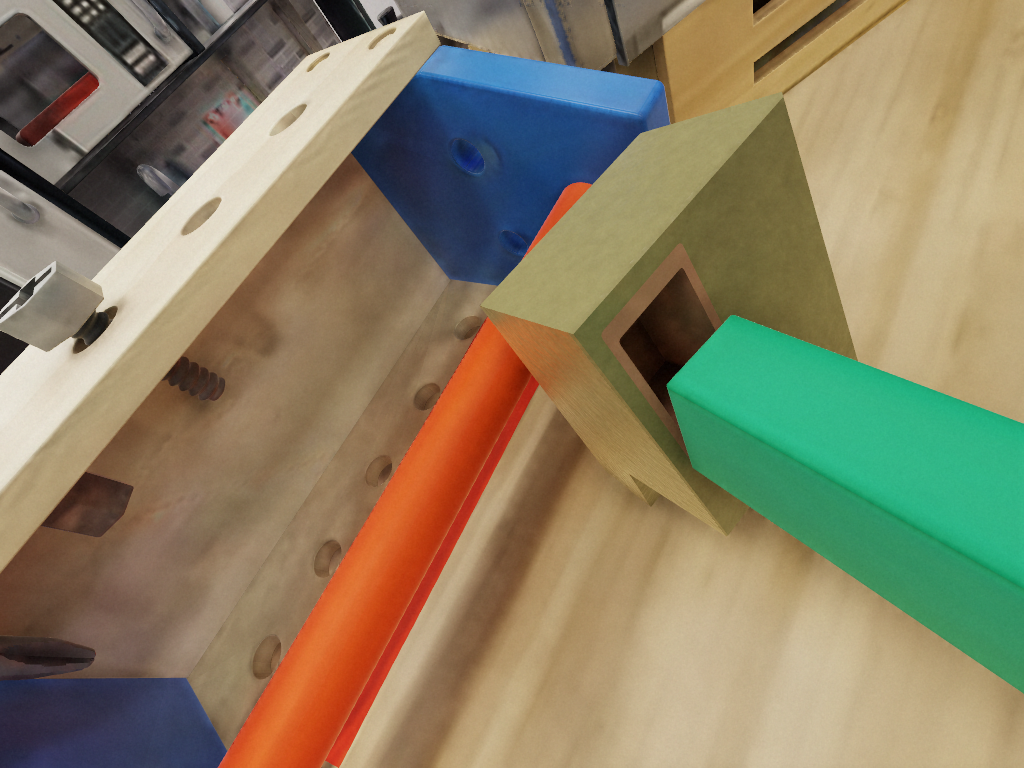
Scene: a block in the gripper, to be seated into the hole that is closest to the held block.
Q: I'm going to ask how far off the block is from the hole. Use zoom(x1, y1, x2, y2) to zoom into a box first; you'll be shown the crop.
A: zoom(404, 80, 1024, 700)
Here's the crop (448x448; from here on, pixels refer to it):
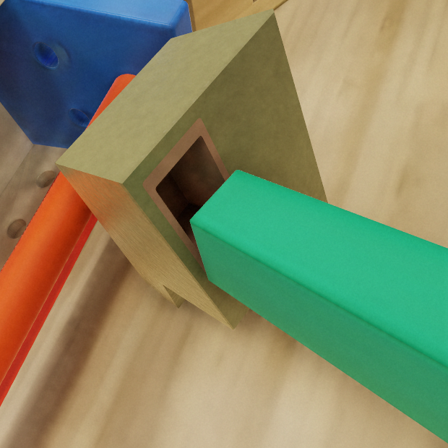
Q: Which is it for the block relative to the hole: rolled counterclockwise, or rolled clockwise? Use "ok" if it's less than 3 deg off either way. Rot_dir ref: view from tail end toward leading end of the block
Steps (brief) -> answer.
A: Across its leading end, its midline runs from (199,254) to (240,208)
Matched to the hole, that would run from (199,254) to (240,207)
So it's rolled about 2° clockwise
Answer: ok
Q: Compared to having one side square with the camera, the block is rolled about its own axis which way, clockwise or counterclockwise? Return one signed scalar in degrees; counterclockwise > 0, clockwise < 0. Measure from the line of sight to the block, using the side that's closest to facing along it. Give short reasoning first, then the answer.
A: Across its leading end, its midline runs from (199,254) to (240,208)
Square to the camera, that would run from (202,258) to (238,203)
So it's rolled about 24° clockwise
Answer: -24
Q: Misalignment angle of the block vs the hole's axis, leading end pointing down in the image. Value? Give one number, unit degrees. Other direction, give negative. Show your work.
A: Leading end at (220,231)
30 mm back along its center line: (379,318)
If it were straight, that would be at (387,291)
The difference has a component of 30.7 px down in the image
At about 6.36 px/mm, that's 30.7 / 6.36 = 4.8 mm
Its tail end leans asin(4.8 / 30) = 9° that way, so its leading end points up in the image
Answer: -9
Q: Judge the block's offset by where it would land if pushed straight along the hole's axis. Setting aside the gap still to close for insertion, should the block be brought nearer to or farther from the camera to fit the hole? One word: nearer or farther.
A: nearer
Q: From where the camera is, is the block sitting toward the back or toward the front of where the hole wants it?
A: back
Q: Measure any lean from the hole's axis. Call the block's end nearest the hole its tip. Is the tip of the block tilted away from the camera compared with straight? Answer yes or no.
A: no
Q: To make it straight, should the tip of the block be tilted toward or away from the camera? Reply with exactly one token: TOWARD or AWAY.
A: AWAY
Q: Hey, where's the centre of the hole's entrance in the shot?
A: (205,206)
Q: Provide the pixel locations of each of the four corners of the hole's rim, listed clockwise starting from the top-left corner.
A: (201,134), (245,219), (208,265), (154,188)
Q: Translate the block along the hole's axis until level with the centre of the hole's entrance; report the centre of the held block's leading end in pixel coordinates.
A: (205,225)
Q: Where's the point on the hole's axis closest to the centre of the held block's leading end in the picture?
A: (220,210)
